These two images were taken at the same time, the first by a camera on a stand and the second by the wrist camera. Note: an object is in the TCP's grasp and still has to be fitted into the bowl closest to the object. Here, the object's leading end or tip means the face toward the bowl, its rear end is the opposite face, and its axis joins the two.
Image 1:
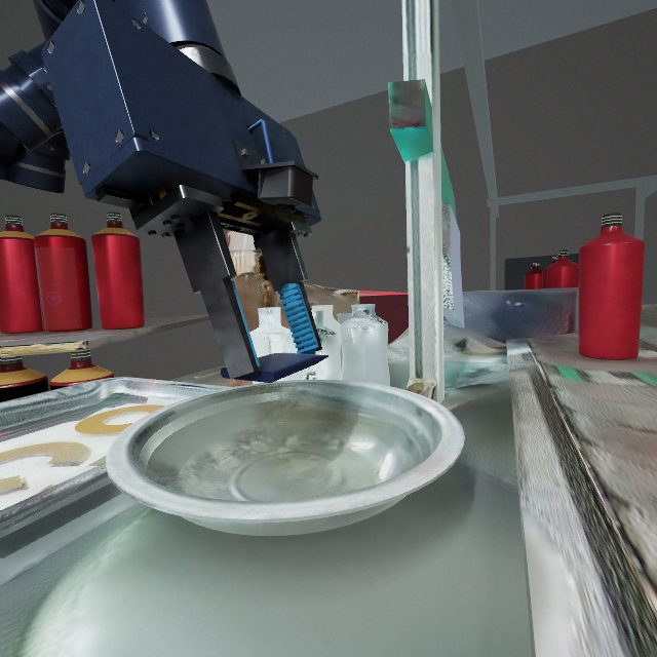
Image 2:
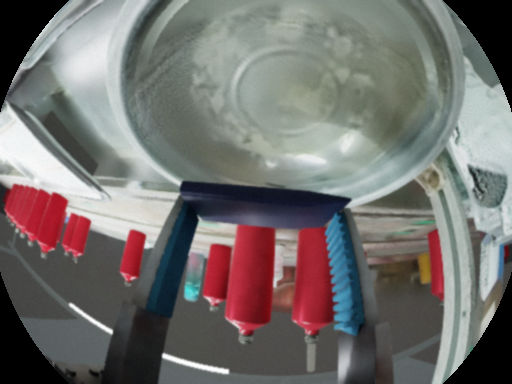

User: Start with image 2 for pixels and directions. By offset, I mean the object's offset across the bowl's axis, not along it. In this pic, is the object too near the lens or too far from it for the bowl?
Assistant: Too near
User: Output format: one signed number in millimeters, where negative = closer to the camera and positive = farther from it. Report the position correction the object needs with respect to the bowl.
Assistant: 3.0
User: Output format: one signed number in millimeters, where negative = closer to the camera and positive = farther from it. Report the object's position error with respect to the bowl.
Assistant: -3.0
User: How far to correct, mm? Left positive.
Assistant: -13.6 mm
